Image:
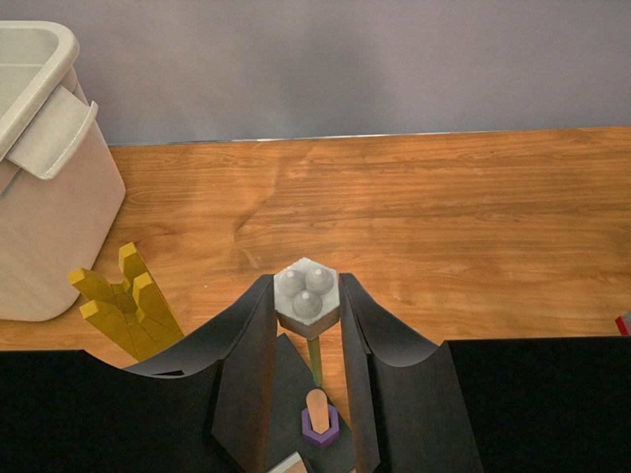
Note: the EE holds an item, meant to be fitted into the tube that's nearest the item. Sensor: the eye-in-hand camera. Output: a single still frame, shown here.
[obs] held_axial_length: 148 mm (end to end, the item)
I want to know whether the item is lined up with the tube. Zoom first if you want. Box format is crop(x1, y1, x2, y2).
crop(270, 330, 370, 430)
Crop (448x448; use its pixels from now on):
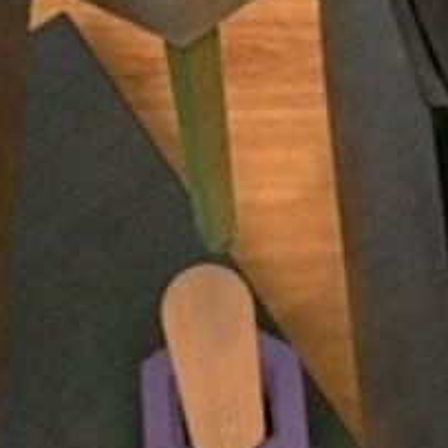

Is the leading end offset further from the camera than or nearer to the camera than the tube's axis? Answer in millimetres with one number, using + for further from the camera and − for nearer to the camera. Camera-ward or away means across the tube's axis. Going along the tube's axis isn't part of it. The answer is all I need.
2

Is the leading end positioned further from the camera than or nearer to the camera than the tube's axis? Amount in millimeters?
Further, 2 mm

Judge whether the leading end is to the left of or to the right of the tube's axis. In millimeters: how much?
Right, 3 mm

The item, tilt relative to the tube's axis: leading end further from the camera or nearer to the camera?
Further

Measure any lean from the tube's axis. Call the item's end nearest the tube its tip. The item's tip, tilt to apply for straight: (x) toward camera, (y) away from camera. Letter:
x

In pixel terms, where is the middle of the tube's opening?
(207, 310)

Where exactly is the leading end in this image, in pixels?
(218, 237)

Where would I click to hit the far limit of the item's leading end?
(215, 220)

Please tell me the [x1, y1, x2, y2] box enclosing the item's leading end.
[201, 220, 234, 254]

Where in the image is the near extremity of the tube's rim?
(213, 350)

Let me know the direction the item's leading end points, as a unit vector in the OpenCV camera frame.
[0.03, 0.49, 0.87]

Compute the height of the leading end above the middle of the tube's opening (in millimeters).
24 mm

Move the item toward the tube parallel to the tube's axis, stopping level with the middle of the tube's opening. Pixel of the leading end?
(225, 291)
